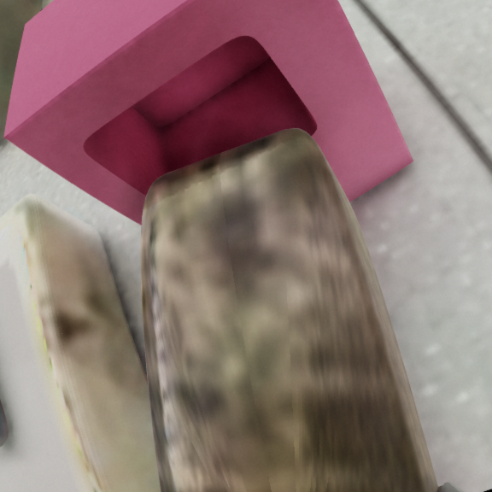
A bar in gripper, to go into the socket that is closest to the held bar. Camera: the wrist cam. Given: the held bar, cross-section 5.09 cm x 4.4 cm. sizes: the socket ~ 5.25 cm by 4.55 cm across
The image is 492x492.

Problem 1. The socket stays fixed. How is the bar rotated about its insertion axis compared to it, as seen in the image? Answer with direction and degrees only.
clockwise 5 degrees

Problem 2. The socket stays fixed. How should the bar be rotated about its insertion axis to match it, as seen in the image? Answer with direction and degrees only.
counterclockwise 5 degrees

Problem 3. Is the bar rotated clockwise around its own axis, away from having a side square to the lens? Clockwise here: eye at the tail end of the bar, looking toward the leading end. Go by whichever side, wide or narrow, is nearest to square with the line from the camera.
no

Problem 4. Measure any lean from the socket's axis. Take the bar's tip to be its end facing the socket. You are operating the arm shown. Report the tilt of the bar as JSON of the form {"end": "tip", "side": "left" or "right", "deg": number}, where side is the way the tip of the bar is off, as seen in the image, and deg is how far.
{"end": "tip", "side": "right", "deg": 9}

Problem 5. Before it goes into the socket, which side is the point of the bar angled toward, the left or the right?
It's angled toward the right.

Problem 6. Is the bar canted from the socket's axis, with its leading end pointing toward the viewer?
yes

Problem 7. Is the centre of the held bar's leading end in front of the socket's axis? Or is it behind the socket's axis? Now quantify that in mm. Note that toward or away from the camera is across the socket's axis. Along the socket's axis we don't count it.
17 mm behind
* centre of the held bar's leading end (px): (247, 178)
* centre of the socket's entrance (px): (207, 139)
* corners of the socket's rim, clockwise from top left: (74, 146), (248, 26), (323, 129), (179, 217)
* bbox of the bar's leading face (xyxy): [153, 119, 330, 221]
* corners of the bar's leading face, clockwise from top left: (153, 172), (295, 119), (330, 180), (212, 221)
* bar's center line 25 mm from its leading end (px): (262, 257)
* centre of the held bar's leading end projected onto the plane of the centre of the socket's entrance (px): (244, 168)
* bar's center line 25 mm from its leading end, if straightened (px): (276, 250)
